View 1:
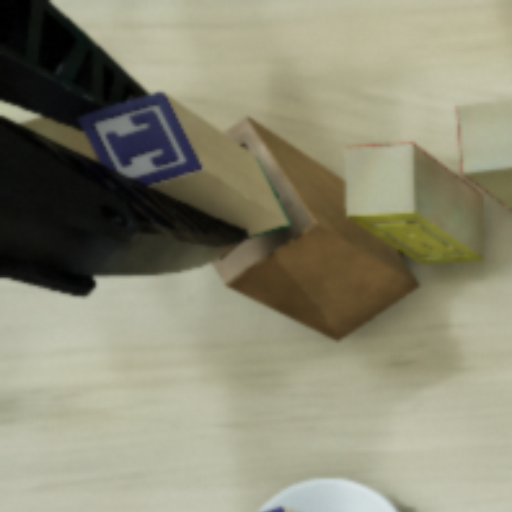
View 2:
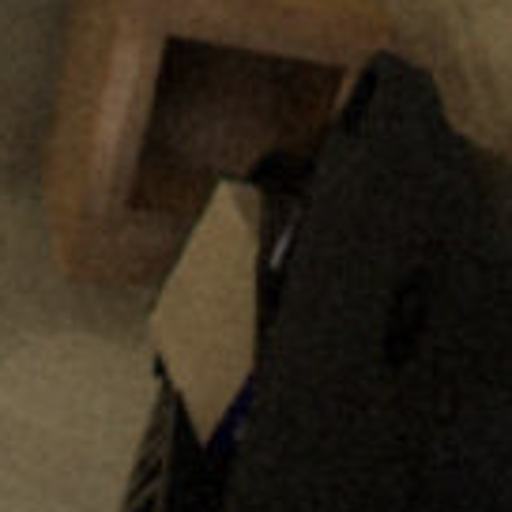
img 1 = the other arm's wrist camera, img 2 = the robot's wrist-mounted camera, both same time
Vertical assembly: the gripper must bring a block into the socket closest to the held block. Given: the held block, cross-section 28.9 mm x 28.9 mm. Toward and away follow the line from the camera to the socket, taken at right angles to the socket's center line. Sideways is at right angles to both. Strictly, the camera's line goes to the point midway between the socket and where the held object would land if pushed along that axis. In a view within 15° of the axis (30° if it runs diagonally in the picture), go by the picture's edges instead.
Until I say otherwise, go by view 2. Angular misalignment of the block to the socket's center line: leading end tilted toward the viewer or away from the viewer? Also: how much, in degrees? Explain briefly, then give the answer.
Leading end at [256, 261]
10 mm back along its center line: [278, 301]
If it were straight, that would be at [274, 295]
The difference has a component of 7.2 px away from the viewer
At about 4.82 px/mm, that's 7.2 / 4.82 = 1.5 mm
Its rear end leans asin(1.5 / 10) = 9° that way, so its leading end points toward the viewer
Final answer: Toward, 9 deg

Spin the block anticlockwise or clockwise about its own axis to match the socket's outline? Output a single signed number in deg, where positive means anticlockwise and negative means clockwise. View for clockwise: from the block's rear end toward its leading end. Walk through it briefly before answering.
Across its leading end, its midline runs from [219, 324] to [296, 192]
Matched to the socket, that would run from [231, 325] to [283, 190]
So it's rolled about 10° clockwise
Final answer: 10

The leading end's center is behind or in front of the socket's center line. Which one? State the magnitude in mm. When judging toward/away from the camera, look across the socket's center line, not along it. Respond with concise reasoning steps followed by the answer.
View 2: leading end at [256, 261], socket at [236, 138]
View 1: leading end at [236, 202], socket at [232, 193]
Let g be the gap along the axis, d the offset away from view 2's camera, and s the offset to the right in view 2
s ≈ -6.5 mm
In view 2 it looks 19.2 mm out along the axis: 0.51 g + 0.86 d + 0.03 s = 19.2
In view 1 it looks -1.7 mm out along the axis: 0.85 g - 0.52 d + 0.12 s = -1.7
Solving: g = 9.3 mm, d = 17.0 mm
Final answer: Behind, 17.0 mm
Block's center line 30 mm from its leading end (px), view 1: [139, 142]
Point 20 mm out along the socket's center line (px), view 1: [163, 153]
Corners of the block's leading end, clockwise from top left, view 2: [219, 175], [366, 208], [287, 332], [144, 315]
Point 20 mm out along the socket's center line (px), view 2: [271, 199]
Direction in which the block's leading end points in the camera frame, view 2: [-0.38, -0.63, 0.68]
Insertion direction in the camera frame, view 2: [-0.32, -0.53, 0.78]
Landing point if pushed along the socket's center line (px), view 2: [241, 231]
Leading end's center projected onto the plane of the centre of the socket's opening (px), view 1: [266, 220]
